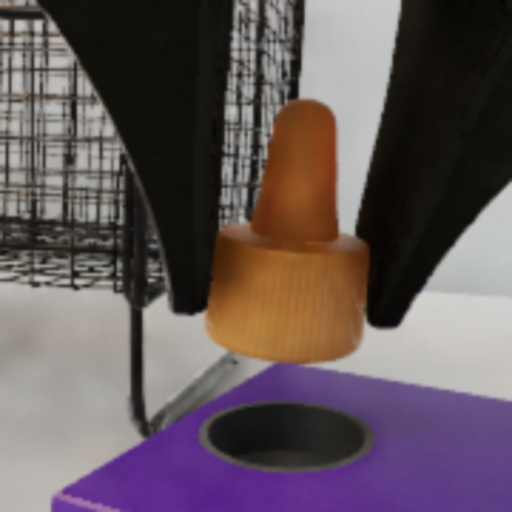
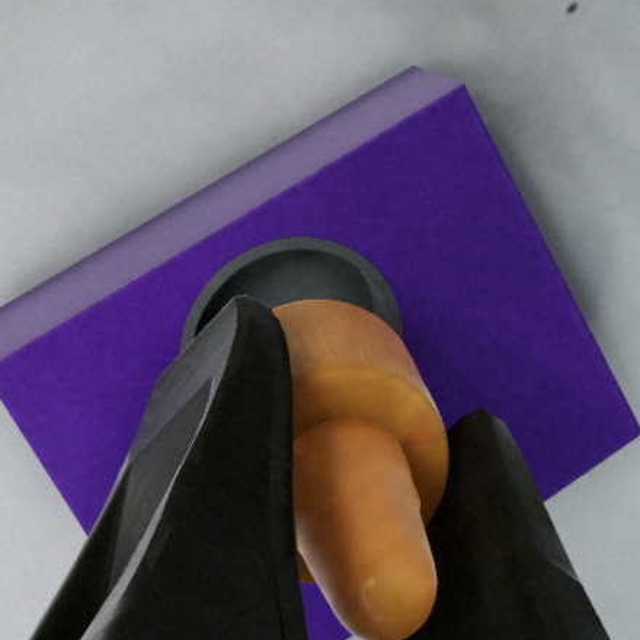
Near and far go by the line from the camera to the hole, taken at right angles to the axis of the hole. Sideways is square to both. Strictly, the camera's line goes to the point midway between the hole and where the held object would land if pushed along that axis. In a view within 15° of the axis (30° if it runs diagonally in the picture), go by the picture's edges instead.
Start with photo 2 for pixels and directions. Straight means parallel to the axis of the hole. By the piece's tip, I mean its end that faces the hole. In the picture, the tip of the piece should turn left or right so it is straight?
left

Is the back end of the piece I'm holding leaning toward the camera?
No.

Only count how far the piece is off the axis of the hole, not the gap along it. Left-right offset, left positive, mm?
2.2 mm

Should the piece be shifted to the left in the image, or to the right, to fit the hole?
It should be shifted to the right.
